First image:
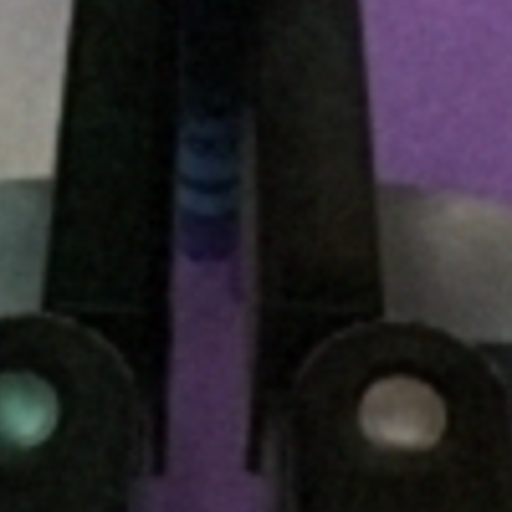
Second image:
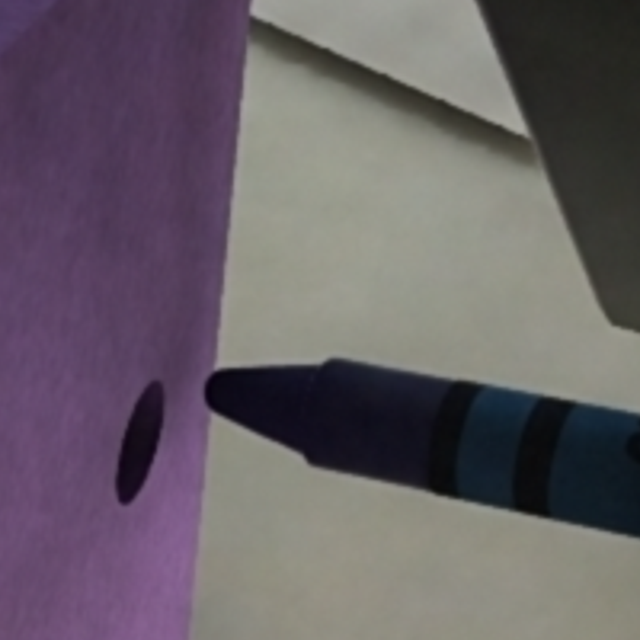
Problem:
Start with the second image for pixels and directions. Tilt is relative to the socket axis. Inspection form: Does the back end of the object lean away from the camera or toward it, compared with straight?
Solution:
The back end leans 9.9° toward the camera.
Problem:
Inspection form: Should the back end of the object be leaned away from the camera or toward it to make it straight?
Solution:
The back end should be leaned 9.9° away from the camera.
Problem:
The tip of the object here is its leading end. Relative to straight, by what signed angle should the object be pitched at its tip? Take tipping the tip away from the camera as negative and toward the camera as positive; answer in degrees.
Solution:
+9.9°
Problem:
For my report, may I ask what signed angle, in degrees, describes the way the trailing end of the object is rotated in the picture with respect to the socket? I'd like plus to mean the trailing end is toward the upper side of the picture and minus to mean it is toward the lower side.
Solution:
+3.3°
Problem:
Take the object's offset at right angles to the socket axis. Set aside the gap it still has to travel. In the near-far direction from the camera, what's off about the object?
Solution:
It's too far from the camera.
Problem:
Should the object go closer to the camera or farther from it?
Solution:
Closer
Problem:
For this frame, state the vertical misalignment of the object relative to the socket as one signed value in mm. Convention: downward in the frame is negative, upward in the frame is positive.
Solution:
+4.9 mm
